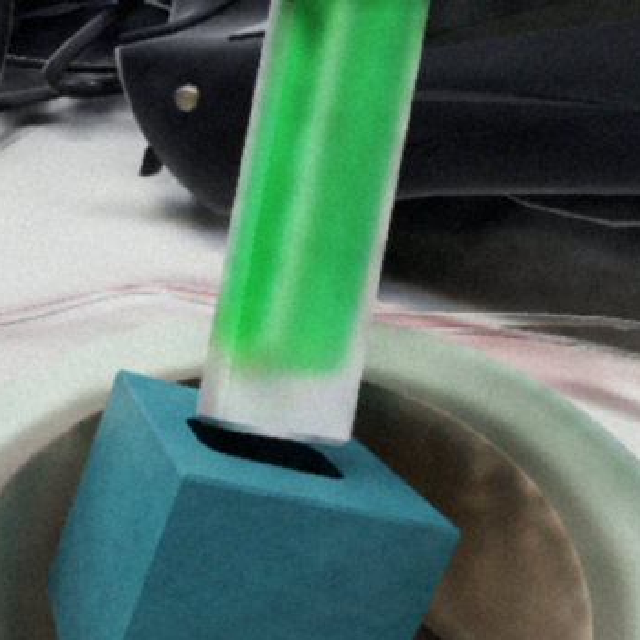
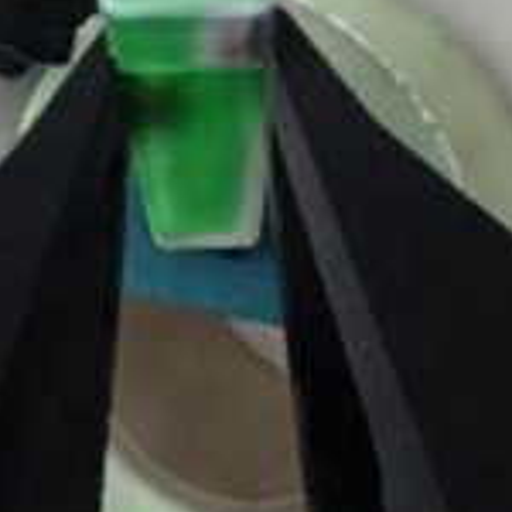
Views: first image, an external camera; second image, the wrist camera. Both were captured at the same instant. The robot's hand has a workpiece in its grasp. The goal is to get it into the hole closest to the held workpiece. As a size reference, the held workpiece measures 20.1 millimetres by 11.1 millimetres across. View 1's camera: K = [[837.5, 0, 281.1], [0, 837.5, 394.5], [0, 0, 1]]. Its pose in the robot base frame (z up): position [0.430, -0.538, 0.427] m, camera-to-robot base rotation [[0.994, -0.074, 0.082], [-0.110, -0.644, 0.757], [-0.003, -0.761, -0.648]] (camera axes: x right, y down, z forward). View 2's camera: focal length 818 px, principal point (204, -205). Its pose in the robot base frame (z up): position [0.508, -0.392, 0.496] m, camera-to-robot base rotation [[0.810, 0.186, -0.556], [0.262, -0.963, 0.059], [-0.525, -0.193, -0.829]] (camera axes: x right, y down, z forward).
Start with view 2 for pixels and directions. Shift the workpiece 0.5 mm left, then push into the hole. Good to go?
No. Swing the workpiece's tail end 16° toward the bottom of the picture, pivoting on its leading end. Turn it 11° clockwise, as seen from its tail end. Then make that move, and slide it straight in.
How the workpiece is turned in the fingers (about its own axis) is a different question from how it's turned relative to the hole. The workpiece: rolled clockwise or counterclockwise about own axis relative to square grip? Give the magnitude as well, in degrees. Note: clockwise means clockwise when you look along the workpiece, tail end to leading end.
Clockwise, 1°
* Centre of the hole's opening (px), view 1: (265, 448)
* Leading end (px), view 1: (272, 434)
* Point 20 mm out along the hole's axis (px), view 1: (322, 304)
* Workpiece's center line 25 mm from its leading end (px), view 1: (307, 245)
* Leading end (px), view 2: (206, 216)
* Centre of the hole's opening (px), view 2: (203, 218)
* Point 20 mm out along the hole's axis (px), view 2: (202, 218)
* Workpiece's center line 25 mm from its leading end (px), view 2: (202, 168)
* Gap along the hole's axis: 1.9 mm
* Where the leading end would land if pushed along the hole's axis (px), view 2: (206, 216)
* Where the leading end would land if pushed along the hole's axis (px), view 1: (267, 447)
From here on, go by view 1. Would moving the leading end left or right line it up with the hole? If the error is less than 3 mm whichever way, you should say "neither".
neither
